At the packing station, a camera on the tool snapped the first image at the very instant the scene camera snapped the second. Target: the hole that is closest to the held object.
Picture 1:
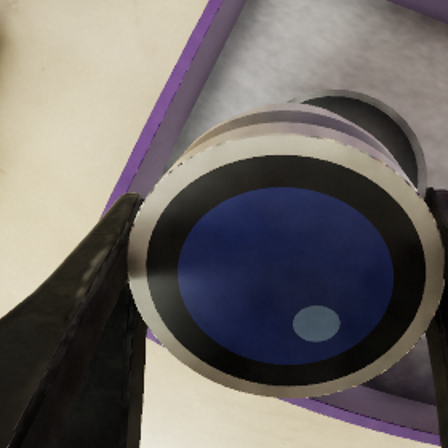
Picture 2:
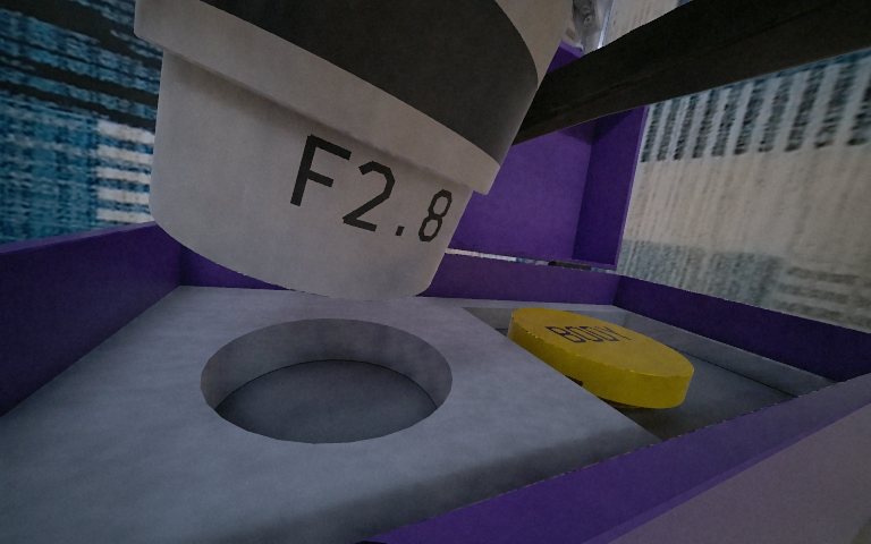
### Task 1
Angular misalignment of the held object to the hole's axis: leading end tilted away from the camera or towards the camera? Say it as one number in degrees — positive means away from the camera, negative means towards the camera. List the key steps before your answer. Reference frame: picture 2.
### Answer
If it were straight, the held object would be seen about 84° from end-on
It's seen about 71° from end-on
Its rear end leans 84 - 71 = 13° towards the camera, so its leading end points away from the camera
Answer: 13

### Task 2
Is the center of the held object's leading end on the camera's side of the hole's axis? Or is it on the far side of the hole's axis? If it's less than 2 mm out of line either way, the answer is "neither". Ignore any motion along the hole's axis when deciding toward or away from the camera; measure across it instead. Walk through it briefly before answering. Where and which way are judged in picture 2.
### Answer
Leading end at x=319, y=234, hole at x=343, y=358
Gap along the axis ≈ 32.2 mm
Pushed straight in, it lands at x=303, y=380
Its miss has a component of 21.2 px towards the camera
Scale that way ≈ 2.18 px/mm
Offset = 21.2 / 2.18 = 9.7 mm
Answer: Camera's side

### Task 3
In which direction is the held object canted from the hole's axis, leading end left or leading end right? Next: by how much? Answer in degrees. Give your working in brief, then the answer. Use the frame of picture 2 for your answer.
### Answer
Leading end at x=319, y=234
30 mm back along its center line: x=367, y=74
If it were straight, that would be at x=335, y=72
The difference has a component of 33.4 px right
At about 6.15 px/mm, that's 33.4 / 6.15 = 5.4 mm
Its rear end leans asin(5.4 / 30) = 10° that way, so its leading end points left
Answer: Left, 10°

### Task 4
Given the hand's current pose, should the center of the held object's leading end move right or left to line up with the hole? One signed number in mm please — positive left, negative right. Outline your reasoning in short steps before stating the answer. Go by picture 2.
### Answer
Leading end at x=319, y=234, hole at x=343, y=358
Gap along the axis ≈ 32.2 mm
Pushed straight in, it lands at x=303, y=380
Its miss has a component of 36.3 px left
Scale that way ≈ 4.44 px/mm
Offset = 36.3 / 4.44 = 8.2 mm
Answer: -8.2
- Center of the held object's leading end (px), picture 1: x=289, y=196
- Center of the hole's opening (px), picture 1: x=334, y=179
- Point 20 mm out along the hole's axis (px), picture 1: x=336, y=180
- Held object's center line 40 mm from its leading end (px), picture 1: x=286, y=268
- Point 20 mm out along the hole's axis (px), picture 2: x=352, y=284
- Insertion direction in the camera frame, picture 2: [-0.17, 0.97, 0.16]
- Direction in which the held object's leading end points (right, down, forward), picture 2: [-0.40, 0.86, 0.31]
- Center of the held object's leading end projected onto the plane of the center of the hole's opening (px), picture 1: x=295, y=191
